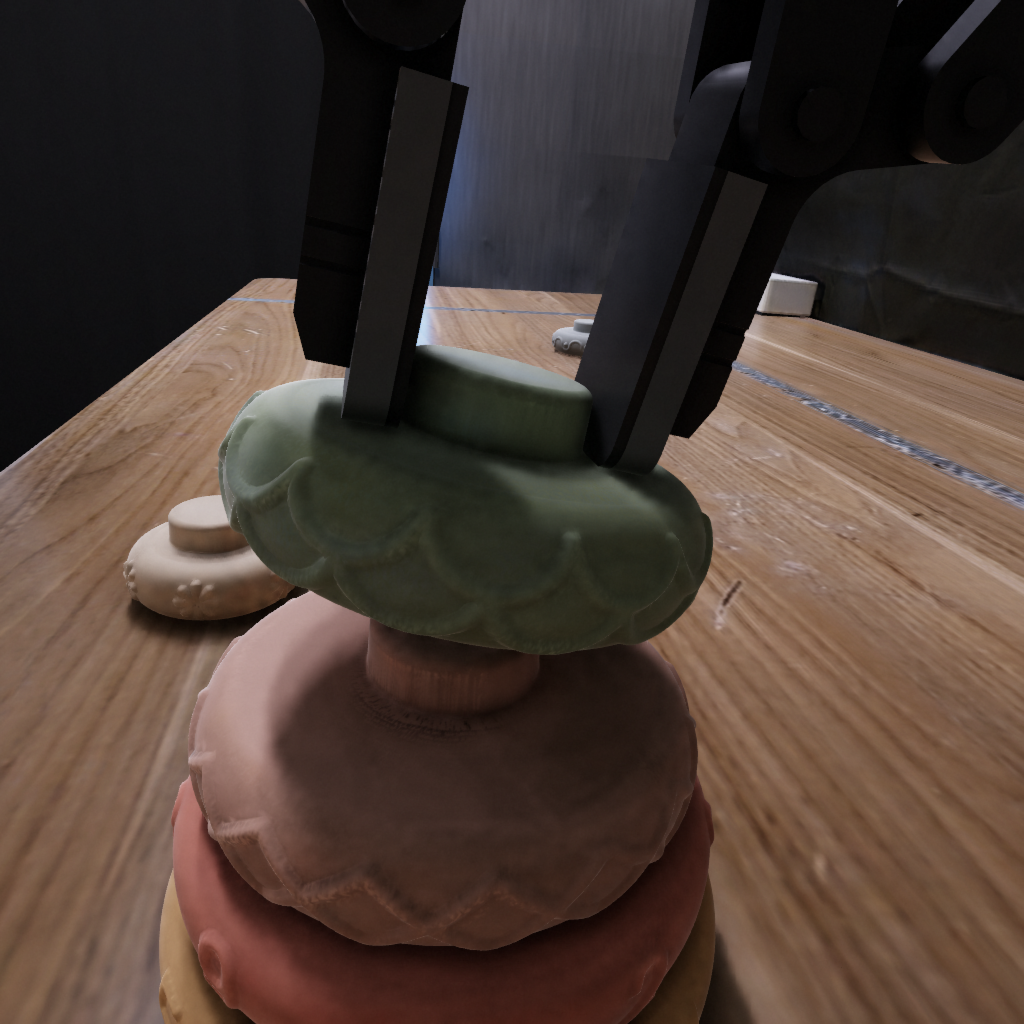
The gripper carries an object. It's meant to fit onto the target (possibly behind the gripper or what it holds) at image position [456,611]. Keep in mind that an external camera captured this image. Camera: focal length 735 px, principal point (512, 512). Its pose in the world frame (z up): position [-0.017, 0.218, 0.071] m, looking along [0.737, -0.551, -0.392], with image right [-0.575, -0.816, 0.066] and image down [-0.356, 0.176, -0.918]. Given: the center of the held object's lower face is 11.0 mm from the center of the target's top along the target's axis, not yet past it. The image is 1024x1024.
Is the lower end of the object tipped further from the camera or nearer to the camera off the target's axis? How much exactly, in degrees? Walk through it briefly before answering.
If it were straight, the object would be seen about 64° from end-on
It's seen about 69° from end-on
Its upper end leans 69 - 64 = 5° further from the camera, so its lower end points nearer to the camera
Answer: Nearer, 5 degrees
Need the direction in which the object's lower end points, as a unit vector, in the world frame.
[0.03, 0.19, -0.98]
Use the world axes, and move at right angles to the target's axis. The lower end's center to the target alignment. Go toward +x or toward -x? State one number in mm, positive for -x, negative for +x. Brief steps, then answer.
Move to the right ≈ -0.1 mm, along [-0.54, -0.84, 0.00]
Move further from the camera ≈ 0.0 mm, along [0.84, -0.54, 0.00]
x: -0.1 × -0.54 + 0.0 × 0.84 = 0.1 mm
Answer: -0.1
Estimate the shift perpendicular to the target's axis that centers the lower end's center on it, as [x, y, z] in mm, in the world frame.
[0.1, 0.1, 0.0]
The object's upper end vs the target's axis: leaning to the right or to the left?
Right
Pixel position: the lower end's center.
(459, 546)
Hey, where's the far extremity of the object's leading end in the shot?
(459, 483)
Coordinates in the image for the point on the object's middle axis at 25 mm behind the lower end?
(500, 377)
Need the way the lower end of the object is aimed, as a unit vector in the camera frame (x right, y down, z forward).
[-0.24, 0.92, 0.30]
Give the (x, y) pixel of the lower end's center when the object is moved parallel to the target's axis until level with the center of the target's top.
(456, 612)
